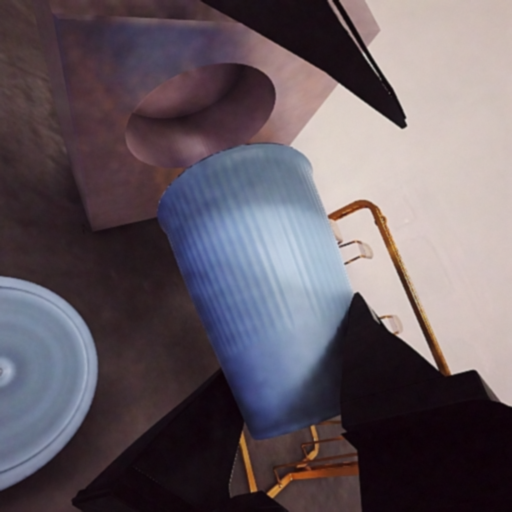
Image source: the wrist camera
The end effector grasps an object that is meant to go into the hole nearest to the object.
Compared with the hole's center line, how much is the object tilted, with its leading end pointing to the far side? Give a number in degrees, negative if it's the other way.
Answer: +13.6
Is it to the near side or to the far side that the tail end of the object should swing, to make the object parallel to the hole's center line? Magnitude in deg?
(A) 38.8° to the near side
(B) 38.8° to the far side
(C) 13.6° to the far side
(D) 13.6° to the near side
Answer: C
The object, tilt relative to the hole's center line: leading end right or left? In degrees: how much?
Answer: Right, 1.5°
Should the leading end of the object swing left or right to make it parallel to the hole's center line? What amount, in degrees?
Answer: Left, 1.5°
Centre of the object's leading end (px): (237, 201)
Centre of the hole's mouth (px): (204, 125)
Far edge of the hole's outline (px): (218, 158)
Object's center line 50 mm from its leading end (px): (269, 285)
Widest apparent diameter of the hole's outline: 158 px
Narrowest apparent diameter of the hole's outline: 92 px
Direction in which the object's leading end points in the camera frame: [-0.33, -0.87, 0.37]
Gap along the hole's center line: 48 mm
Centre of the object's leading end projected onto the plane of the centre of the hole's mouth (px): (206, 124)
